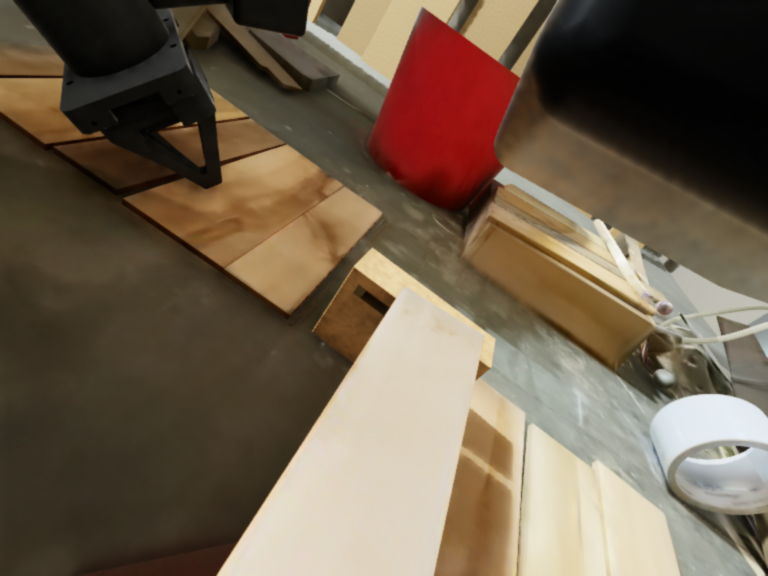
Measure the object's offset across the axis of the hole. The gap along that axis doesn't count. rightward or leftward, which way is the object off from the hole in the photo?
rightward
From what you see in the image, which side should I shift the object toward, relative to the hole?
The left
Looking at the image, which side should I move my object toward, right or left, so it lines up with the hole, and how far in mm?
Left, 20.4 mm
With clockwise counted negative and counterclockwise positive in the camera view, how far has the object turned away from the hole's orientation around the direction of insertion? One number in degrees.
+7°
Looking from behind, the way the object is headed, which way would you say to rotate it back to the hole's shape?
Clockwise.
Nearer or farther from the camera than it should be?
nearer
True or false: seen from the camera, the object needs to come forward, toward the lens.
False
